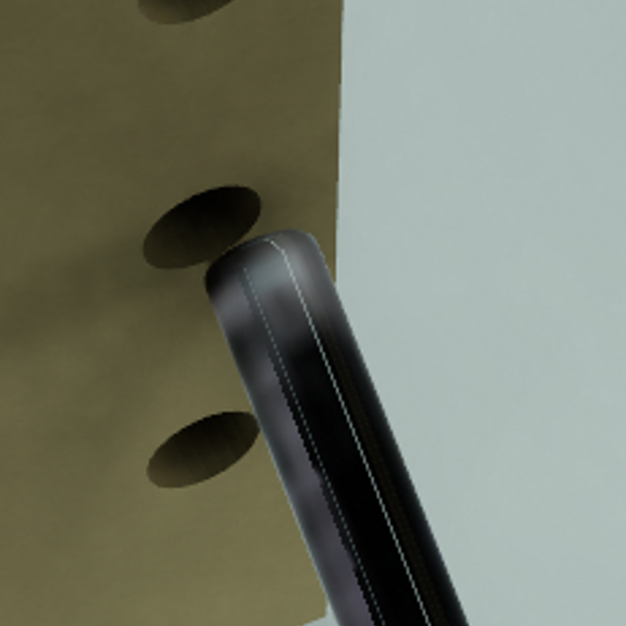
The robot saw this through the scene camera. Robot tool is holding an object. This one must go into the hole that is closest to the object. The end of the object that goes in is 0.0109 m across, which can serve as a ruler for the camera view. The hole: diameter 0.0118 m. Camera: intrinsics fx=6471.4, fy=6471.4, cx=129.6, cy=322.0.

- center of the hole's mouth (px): (202,227)
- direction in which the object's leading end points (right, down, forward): [-0.35, -0.91, 0.22]
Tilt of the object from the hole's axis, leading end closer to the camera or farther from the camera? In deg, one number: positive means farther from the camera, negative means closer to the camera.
-15.9
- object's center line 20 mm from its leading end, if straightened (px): (348,420)
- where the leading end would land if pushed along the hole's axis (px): (237,215)
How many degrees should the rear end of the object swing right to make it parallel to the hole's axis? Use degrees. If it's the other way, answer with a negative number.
+6.7
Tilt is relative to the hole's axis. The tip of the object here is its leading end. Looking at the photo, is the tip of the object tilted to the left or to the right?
To the right.
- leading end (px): (254,247)
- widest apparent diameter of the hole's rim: 131 px
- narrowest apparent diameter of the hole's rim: 64 px
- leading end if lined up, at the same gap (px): (218,259)
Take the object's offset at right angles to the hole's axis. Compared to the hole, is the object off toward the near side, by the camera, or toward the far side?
Toward the far side, 1 mm.
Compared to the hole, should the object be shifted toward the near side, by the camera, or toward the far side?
Toward the near side, 1 mm.
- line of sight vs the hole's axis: 60.5°
